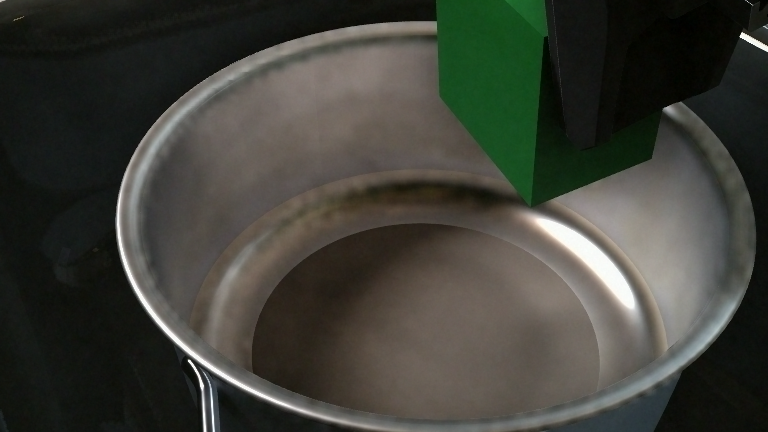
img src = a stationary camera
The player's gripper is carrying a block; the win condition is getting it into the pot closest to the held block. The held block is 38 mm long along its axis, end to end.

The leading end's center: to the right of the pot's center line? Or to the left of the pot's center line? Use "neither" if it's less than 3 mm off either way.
Right

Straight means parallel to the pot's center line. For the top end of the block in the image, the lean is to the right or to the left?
left

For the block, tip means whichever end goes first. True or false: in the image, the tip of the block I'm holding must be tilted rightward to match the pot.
False

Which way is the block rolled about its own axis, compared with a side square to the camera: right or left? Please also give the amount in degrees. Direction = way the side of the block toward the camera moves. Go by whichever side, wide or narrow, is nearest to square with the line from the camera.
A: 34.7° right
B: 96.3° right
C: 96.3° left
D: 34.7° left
A

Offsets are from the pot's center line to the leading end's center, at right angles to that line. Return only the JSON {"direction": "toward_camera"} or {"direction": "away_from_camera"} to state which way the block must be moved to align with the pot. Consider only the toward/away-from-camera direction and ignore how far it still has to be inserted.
{"direction": "toward_camera"}

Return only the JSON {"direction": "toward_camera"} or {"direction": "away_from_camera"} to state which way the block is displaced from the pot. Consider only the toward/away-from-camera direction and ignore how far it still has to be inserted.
{"direction": "away_from_camera"}

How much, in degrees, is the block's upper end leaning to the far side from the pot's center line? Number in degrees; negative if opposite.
-6.2

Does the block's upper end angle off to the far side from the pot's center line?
No
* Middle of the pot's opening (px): [431, 170]
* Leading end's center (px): [540, 126]
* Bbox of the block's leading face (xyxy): [439, 57, 651, 207]
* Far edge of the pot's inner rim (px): [455, 26]
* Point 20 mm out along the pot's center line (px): [434, 84]
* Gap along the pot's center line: 5.0 mm
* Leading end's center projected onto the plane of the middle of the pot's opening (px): [537, 146]
